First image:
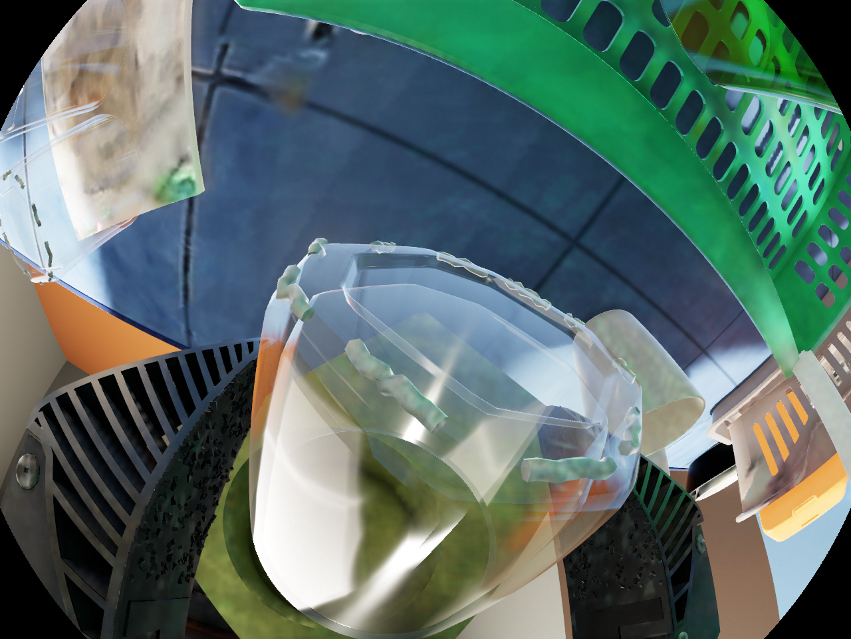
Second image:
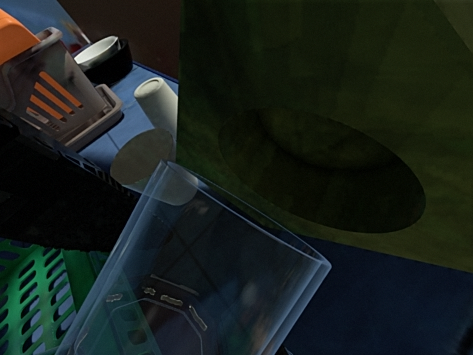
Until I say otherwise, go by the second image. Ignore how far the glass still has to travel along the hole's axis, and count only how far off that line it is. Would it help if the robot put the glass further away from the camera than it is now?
No
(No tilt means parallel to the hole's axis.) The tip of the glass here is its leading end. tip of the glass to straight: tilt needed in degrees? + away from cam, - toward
+16°
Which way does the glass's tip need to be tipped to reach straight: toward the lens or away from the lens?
Away from the lens, by 16°.
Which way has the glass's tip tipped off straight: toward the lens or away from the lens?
Toward the lens, by 16°.
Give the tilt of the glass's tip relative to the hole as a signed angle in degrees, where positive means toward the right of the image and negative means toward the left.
+2°
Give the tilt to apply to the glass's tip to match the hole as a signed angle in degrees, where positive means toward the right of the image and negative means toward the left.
-2°
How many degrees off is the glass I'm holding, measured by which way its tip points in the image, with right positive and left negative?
2°
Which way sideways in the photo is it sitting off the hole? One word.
left
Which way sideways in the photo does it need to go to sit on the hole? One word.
right
